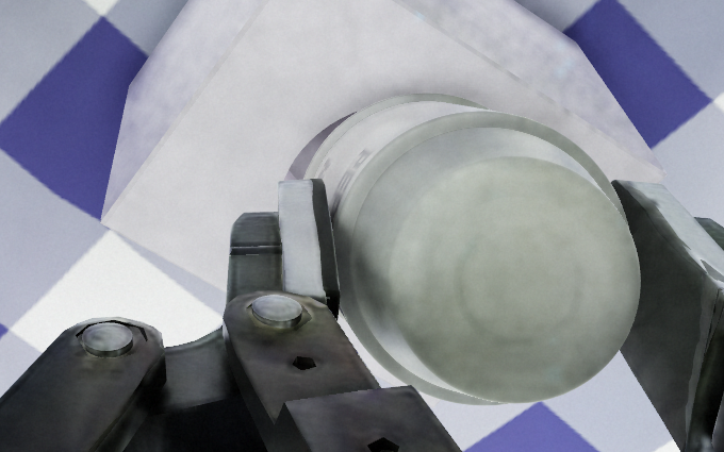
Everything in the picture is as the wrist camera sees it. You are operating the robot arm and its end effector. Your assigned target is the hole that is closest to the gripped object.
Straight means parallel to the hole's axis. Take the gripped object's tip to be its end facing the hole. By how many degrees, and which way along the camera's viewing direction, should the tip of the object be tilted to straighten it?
26° toward the camera
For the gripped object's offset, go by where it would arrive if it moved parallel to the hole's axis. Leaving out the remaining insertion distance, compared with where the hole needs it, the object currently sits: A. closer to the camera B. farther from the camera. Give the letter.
A
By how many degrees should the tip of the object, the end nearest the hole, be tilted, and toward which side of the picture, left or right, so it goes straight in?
6° to the right
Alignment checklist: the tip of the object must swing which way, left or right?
right
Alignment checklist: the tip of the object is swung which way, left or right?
left
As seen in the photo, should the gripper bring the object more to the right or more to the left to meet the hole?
It should bring it more to the left.
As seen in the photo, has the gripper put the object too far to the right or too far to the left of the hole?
It has put it too far to the right.
